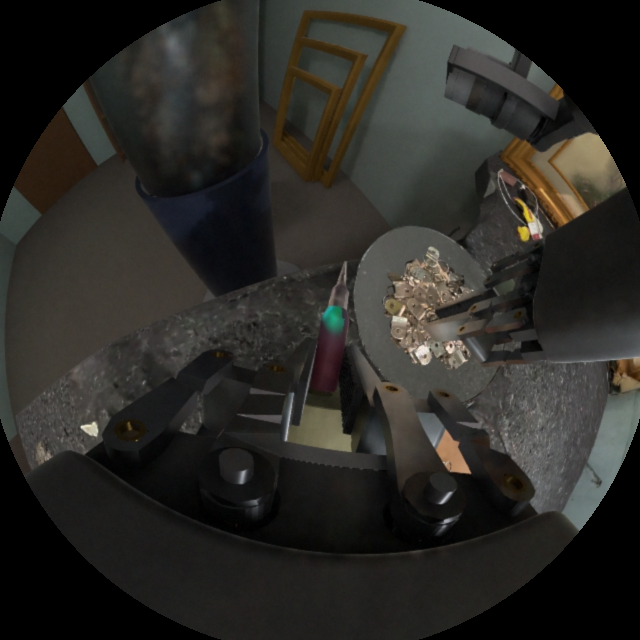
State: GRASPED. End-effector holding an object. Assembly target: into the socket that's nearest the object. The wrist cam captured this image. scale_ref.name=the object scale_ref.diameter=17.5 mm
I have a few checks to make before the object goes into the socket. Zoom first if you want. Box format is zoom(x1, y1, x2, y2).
zoom(220, 290, 390, 460)
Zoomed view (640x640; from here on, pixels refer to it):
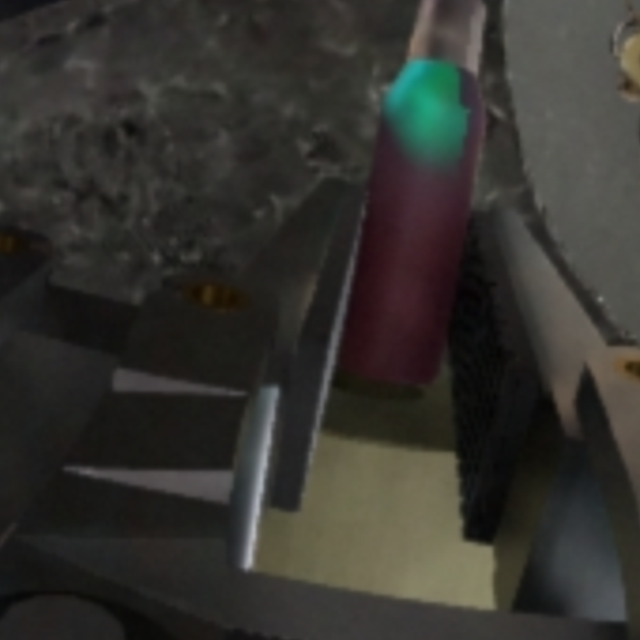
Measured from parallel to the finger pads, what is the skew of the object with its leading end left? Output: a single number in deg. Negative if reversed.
0
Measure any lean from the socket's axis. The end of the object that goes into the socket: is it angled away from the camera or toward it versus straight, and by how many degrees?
Toward the camera, 6°
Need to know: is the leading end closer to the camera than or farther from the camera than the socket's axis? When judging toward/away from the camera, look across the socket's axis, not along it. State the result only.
closer
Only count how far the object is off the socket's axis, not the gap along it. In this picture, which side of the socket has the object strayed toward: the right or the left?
It has strayed toward the right.
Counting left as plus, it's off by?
-2 mm
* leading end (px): (385, 374)
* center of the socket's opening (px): (369, 383)
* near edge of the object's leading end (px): (384, 381)
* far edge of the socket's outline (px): (372, 371)
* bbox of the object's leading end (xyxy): [333, 363, 437, 386]
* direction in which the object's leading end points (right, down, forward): [-0.18, 0.97, -0.18]
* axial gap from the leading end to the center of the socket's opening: 5 mm
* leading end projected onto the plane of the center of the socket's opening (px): (380, 401)
